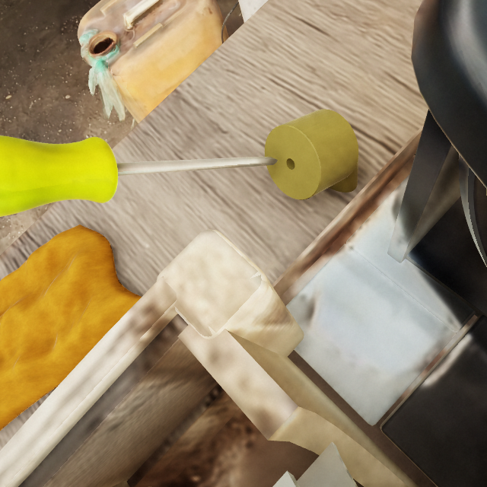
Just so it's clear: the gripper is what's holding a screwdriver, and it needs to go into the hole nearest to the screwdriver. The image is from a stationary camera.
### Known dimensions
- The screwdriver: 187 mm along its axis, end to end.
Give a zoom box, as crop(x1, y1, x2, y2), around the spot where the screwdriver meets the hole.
crop(230, 110, 330, 210)
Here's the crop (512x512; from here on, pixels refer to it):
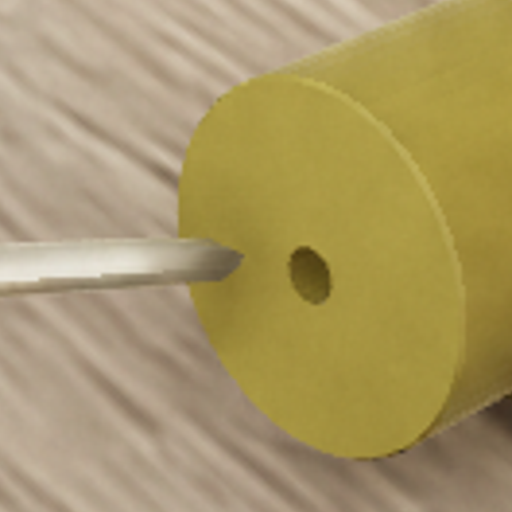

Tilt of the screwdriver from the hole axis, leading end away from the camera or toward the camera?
away

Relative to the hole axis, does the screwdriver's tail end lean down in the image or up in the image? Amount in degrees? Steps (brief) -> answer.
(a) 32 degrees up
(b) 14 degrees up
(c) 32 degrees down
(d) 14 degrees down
Leading end at (239, 257)
30 mm back along its center line: (32, 268)
If it were straight, that would be at (23, 357)
The difference has a component of 75.2 px up in the image
At about 10.38 px/mm, that's 75.2 / 10.38 = 7.2 mm
Its tail end leans asin(7.2 / 30) = 14° that way, so its leading end points down in the image
Answer: b

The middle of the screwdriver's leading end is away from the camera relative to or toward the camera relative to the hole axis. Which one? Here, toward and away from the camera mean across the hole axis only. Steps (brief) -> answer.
Leading end at (239, 257), hole at (310, 275)
Gap along the axis ≈ 1.2 mm
Pushed straight in, it lands at (247, 254)
Its miss has a component of 48.4 px away from the camera
Scale that way ≈ 6.16 px/mm
Offset = 48.4 / 6.16 = 7.9 mm
Answer: away

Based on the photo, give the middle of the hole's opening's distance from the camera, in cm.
22.4 cm

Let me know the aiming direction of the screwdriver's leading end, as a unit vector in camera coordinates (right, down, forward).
[0.72, -0.17, 0.67]

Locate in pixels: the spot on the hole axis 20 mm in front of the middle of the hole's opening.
(169, 343)
